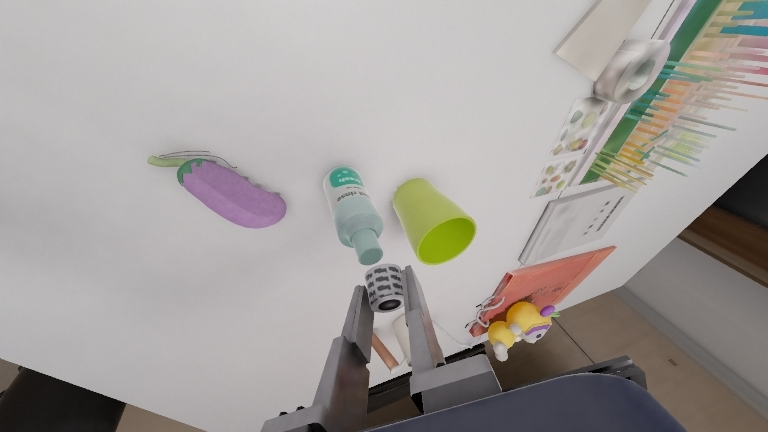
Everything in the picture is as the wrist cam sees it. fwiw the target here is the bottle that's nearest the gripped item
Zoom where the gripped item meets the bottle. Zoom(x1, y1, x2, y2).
zoom(310, 230, 410, 330)
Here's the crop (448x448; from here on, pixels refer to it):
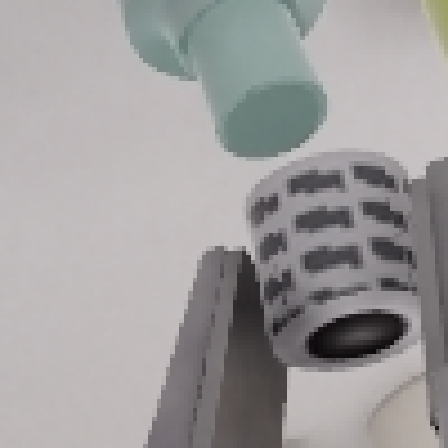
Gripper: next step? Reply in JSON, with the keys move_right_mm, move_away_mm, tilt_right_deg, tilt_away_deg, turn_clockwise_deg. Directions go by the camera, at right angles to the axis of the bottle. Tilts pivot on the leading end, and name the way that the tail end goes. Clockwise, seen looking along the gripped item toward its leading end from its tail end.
{"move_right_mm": -3.6, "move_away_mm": -1.9, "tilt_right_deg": 8, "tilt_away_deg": -3, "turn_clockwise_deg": 0}
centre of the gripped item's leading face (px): (327, 199)
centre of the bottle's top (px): (273, 119)
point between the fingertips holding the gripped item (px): (348, 254)
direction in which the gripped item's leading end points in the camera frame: [-0.19, -0.70, 0.69]
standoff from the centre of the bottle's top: 17.7 mm
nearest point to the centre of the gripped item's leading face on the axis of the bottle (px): (304, 201)
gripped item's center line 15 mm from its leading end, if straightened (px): (358, 276)
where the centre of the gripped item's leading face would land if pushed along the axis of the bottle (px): (295, 118)
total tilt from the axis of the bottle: 9°
